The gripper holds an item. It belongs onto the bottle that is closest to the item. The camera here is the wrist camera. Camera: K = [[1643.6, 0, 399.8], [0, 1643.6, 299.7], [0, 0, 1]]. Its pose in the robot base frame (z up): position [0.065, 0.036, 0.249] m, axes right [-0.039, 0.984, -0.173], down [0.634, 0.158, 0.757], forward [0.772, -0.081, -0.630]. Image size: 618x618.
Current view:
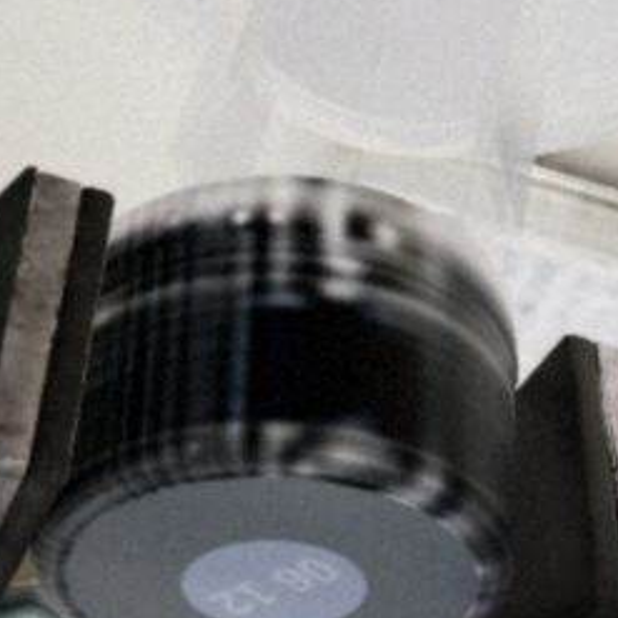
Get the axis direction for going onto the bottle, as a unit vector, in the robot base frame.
[0.00, 0.00, -1.00]

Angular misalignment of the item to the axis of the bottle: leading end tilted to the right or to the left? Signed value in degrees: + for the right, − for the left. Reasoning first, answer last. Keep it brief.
Leading end at [285, 326]
20 mm back along its center line: [273, 583]
If it were straight, that would be at [214, 575]
The difference has a component of 58.6 px to the right
At about 16.2 px/mm, that's 58.6 / 16.2 = 3.6 mm
Its tail end leans asin(3.6 / 20) = 10° that way, so its leading end points to the left
Final answer: -10

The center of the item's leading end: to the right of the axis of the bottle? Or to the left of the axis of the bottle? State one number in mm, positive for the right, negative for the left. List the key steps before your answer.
Leading end at [285, 326], bottle at [342, 195]
Gap along the axis ≈ 11.5 mm
Pushed straight on, it lands at [319, 207]
Its miss has a component of 19.5 px to the left
Scale that way ≈ 13.65 px/mm
Offset = 19.5 / 13.65 = 1.4 mm
Final answer: -1.4

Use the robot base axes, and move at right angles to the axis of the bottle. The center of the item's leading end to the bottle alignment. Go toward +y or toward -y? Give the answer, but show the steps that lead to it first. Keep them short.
Move to the right ≈ 1.4 mm, along [0.18, 0.98, 0.00]
Move away from the viewer ≈ -1.9 mm, along [0.98, -0.18, 0.00]
y: 1.4 × 0.98 + -1.9 × -0.18 = 1.7 mm
Final answer: +y

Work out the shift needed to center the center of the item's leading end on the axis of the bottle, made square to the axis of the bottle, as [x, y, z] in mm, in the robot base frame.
[-1.6, 1.7, 0.0]

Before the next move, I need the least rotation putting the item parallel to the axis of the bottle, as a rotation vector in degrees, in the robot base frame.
[10, -1, 0]

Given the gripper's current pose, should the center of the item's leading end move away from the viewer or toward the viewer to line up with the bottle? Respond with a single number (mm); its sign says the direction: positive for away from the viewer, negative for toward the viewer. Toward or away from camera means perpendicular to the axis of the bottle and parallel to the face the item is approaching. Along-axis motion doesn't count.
-1.9

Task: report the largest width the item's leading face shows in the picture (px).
461 px

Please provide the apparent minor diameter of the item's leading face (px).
280 px

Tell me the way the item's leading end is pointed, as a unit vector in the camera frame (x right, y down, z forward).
[-0.01, -0.78, 0.62]

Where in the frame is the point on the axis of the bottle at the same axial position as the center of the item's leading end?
[309, 315]
